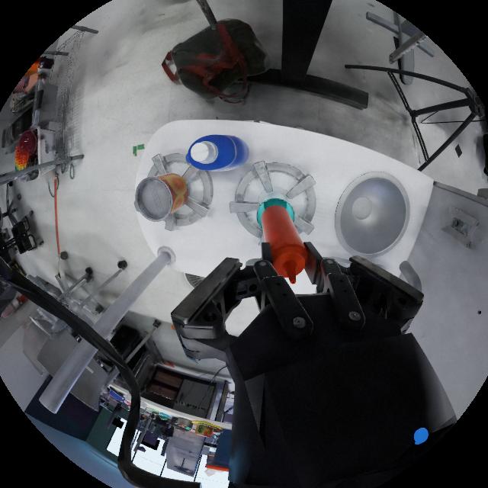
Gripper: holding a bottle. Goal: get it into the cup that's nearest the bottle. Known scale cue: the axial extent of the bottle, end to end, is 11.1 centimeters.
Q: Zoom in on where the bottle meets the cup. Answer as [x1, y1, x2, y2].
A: [200, 200, 320, 320]
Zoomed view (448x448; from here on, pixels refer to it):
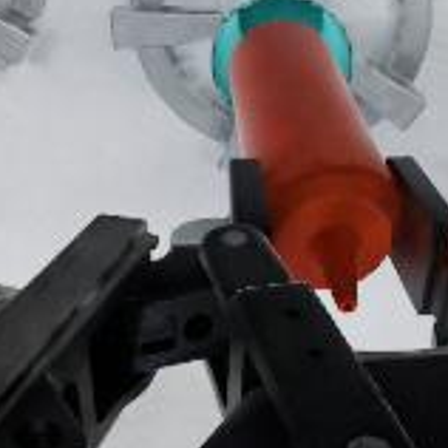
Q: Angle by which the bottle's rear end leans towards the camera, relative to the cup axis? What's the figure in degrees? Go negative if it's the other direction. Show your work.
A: If it were straight, the bottle would be seen about 18° from end-on
It's seen about 26° from end-on
Its rear end leans 26 - 18 = 8° farther from the camera, so its leading end points closer to the camera
Answer: -8
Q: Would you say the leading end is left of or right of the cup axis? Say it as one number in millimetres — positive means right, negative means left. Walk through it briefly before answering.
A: Leading end at (281, 69), cup at (282, 64)
Gap along the axis ≈ 4.7 mm
Pushed straight in, it lands at (281, 65)
Its miss has a component of 0.6 px left
Scale that way ≈ 3.0 px/mm
Offset = 0.6 / 3.0 = 0.2 mm
Answer: -0.2
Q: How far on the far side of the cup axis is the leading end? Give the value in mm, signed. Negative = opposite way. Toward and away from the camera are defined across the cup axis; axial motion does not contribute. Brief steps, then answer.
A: Leading end at (281, 69), cup at (282, 64)
Gap along the axis ≈ 4.7 mm
Pushed straight in, it lands at (281, 65)
Its miss has a component of 1.0 px farther from the camera
Scale that way ≈ 2.87 px/mm
Offset = 1.0 / 2.87 = 0.3 mm
Answer: 0.3
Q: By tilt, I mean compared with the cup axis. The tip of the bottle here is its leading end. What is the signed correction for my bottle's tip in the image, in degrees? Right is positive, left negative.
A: 7°
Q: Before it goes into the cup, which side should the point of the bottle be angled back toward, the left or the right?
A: It should be angled back toward the right.
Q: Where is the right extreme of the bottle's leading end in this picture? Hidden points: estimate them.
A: (333, 66)
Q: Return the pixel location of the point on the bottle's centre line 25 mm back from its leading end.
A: (292, 104)
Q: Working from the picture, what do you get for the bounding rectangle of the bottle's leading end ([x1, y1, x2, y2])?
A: [228, 19, 333, 116]
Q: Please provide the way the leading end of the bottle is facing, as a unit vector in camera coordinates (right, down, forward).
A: [0.01, -0.53, 0.85]
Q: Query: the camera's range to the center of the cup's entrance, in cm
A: 23.7 cm
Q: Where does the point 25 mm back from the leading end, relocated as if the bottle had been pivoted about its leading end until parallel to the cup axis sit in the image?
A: (281, 95)
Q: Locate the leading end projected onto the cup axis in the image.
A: (282, 68)
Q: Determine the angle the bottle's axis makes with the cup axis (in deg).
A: 10
